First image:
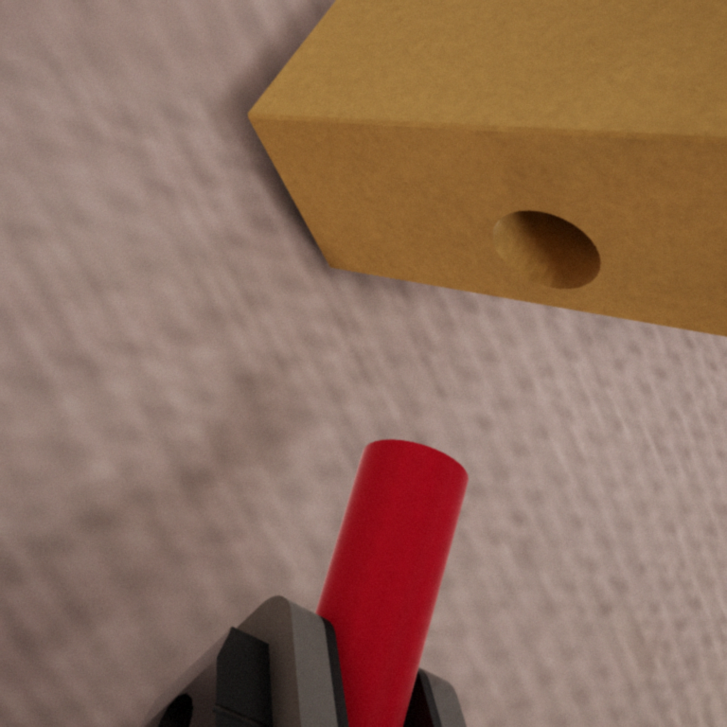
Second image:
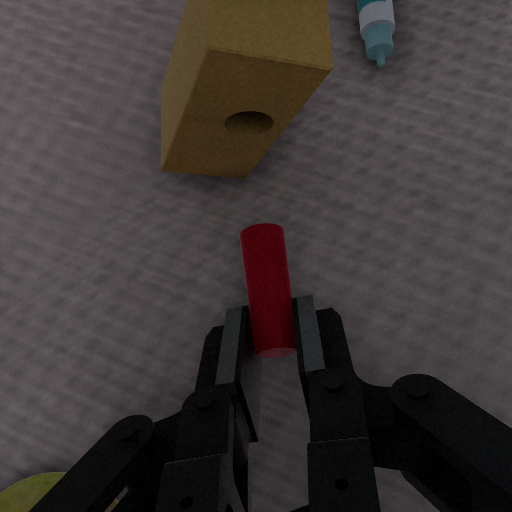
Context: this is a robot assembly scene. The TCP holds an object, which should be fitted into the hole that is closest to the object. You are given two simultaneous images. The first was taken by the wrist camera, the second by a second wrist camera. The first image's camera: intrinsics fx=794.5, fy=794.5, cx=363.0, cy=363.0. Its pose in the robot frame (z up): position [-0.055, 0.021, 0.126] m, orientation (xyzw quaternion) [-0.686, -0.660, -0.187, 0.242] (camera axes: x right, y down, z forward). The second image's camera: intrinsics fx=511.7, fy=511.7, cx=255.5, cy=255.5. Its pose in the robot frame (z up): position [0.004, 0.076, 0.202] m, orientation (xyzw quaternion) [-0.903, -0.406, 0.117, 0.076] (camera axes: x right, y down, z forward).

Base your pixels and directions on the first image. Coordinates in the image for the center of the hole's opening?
[545, 251]
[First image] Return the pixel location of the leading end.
[414, 467]
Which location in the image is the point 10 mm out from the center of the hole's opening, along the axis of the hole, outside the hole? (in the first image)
[519, 302]
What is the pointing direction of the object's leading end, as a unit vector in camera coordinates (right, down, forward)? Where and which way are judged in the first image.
[0.28, -0.82, 0.51]
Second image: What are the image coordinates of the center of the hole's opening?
[248, 123]
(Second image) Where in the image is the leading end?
[261, 234]
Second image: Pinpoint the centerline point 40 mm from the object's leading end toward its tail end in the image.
[276, 351]
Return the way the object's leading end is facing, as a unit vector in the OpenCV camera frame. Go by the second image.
[-0.11, -0.90, 0.42]
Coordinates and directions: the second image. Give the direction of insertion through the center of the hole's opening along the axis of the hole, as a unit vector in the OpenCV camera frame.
[-0.04, -0.97, 0.24]
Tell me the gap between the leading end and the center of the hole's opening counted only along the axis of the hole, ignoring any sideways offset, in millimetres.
37 mm
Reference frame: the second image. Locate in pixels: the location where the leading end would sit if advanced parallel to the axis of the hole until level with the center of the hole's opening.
[257, 133]
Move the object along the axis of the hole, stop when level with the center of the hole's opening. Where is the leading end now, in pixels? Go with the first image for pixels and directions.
[516, 268]
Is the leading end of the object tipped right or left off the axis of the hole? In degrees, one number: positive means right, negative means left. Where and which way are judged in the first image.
-10
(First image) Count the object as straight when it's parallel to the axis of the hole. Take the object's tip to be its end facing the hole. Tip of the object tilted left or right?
Left
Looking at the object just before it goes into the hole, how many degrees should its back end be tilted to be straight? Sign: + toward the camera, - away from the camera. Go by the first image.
-5°
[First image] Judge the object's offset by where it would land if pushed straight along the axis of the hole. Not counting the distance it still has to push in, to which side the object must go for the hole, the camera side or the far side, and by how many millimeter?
To the camera side, 7 mm.
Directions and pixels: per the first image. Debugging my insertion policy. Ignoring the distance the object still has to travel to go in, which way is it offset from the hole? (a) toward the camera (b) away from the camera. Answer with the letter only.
b
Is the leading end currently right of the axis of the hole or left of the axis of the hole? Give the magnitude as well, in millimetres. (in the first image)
left, 3 mm
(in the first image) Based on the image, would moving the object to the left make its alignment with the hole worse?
Yes
